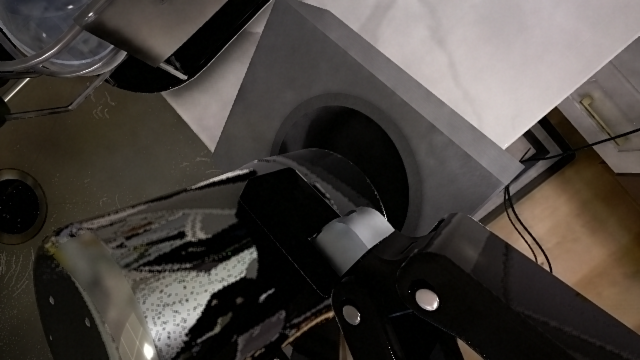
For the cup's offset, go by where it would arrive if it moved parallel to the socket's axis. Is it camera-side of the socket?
No.
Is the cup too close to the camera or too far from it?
Too far
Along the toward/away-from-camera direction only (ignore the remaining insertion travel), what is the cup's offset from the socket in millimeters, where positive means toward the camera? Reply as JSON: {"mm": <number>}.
{"mm": -10}
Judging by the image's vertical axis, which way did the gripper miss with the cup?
Down
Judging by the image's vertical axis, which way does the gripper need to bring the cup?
Up
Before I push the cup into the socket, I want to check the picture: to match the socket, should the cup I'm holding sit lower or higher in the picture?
higher
